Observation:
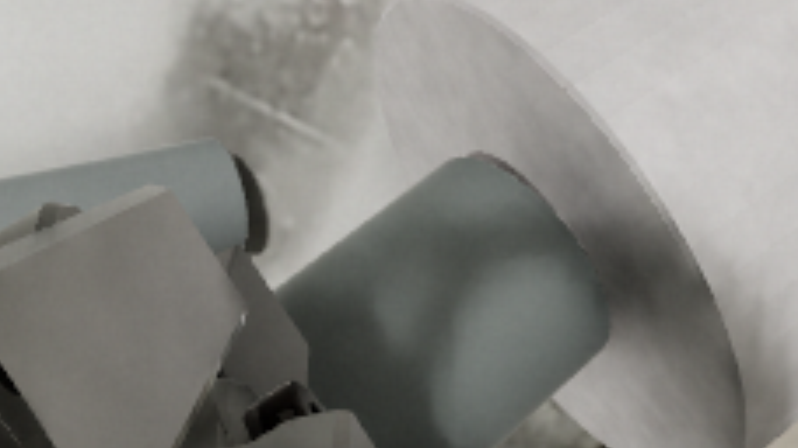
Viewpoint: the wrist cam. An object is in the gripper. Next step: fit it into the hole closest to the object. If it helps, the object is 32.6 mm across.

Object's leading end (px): (518, 258)
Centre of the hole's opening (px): (530, 253)
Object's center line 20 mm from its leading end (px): (408, 349)
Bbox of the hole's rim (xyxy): [460, 152, 609, 352]
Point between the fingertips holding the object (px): (318, 402)
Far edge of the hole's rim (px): (500, 273)
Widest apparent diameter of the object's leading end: 245 px
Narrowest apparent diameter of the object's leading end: 106 px
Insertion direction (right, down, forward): [0.81, -0.53, 0.26]
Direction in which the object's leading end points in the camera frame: [0.73, -0.58, 0.37]
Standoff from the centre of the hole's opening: 7.0 mm
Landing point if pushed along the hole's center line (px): (559, 231)
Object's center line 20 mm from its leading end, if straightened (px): (396, 340)

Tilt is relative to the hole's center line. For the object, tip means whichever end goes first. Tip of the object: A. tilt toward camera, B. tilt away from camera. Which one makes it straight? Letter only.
A

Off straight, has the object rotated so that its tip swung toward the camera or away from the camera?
Away from the camera

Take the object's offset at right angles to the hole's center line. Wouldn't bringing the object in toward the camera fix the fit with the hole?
No

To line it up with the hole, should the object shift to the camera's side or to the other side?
the other side

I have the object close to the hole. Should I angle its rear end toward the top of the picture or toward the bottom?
Top

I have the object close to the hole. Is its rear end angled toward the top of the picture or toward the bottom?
Bottom
